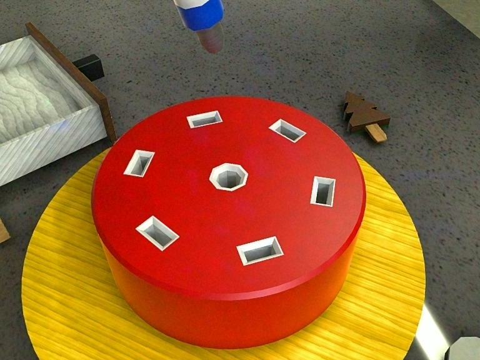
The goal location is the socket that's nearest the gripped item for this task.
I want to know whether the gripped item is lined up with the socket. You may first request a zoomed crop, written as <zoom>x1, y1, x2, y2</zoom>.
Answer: <zoom>100, 10, 390, 300</zoom>
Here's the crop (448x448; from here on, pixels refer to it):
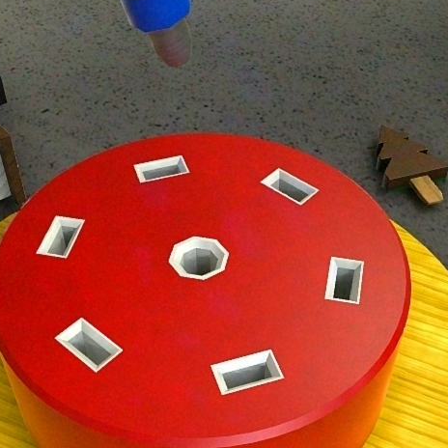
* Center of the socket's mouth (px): (198, 257)
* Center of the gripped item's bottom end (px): (178, 58)
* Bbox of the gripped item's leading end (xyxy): [163, 48, 193, 69]
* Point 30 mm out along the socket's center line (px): (195, 162)
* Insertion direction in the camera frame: [0.01, 0.69, 0.73]
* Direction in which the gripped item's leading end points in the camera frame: [0.27, 0.59, 0.76]
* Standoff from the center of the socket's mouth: 51 mm
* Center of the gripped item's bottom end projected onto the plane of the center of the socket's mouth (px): (187, 235)
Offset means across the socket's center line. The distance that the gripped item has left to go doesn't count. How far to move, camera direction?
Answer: 8 mm toward the camera.
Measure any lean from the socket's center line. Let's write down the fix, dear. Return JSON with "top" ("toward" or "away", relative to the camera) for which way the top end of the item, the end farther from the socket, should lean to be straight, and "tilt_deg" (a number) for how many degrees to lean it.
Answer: {"top": "away", "tilt_deg": 5}
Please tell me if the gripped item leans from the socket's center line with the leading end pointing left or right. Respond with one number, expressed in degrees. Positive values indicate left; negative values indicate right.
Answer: -15
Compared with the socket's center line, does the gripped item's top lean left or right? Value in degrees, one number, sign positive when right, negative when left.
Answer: -15
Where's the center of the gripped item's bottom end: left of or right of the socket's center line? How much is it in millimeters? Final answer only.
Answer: 3 mm left
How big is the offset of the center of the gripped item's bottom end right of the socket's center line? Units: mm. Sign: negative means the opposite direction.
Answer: -3
